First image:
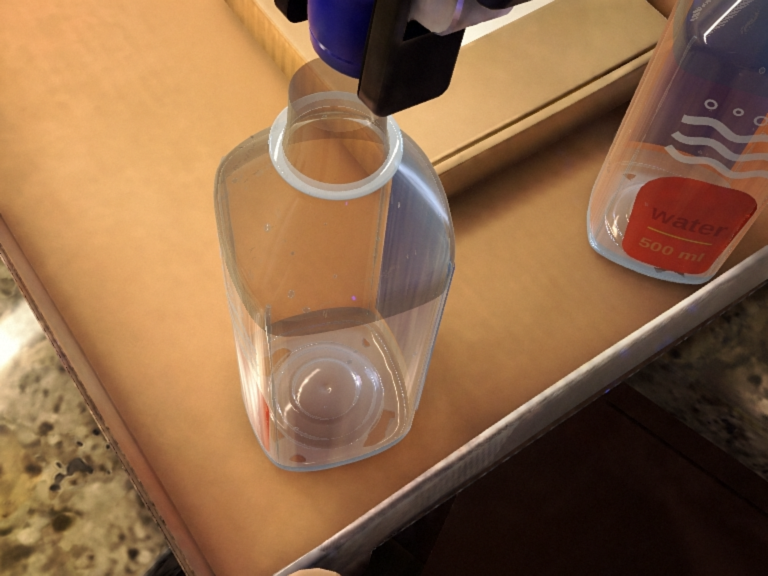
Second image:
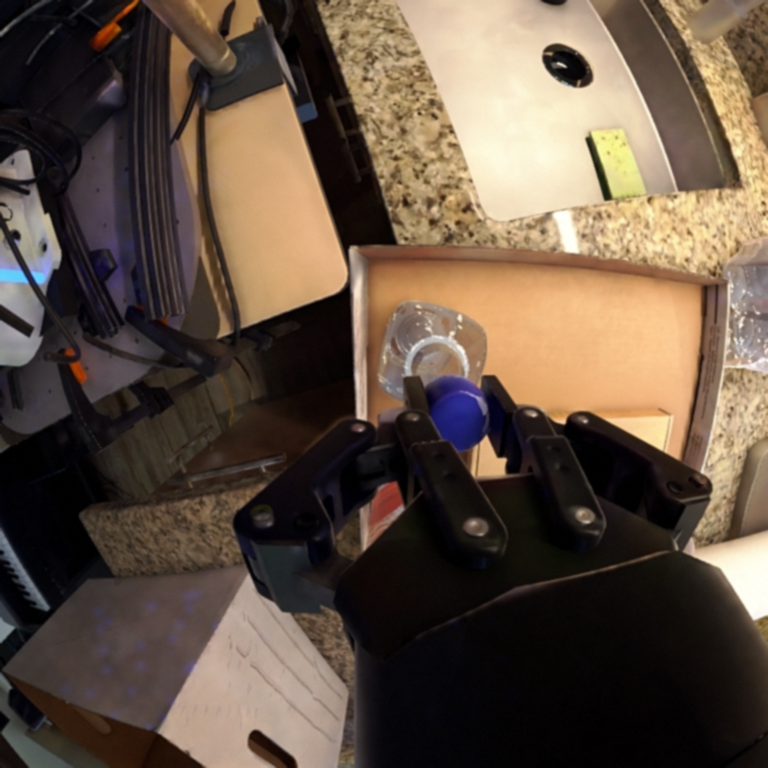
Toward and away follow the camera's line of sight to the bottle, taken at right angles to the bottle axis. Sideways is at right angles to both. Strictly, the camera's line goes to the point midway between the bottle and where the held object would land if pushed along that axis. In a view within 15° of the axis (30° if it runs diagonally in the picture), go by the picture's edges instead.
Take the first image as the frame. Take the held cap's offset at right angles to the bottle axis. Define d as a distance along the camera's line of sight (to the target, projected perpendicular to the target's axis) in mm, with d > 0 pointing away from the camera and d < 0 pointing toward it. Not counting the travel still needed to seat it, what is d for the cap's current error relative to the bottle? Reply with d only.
10
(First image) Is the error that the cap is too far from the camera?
Yes
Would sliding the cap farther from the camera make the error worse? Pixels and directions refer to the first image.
Yes
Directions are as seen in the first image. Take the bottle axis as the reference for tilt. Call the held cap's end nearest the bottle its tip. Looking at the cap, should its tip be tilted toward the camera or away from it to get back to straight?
away
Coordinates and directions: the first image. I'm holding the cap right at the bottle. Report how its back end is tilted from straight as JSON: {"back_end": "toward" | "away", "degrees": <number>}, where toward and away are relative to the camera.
{"back_end": "away", "degrees": 6}
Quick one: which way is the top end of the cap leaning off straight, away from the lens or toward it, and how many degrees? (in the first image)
Away from the lens, 6°
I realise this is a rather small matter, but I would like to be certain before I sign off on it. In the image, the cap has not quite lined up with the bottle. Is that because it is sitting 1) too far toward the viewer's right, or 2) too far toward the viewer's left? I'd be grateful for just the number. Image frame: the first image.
1
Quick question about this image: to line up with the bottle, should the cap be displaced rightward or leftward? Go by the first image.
It should be displaced leftward.
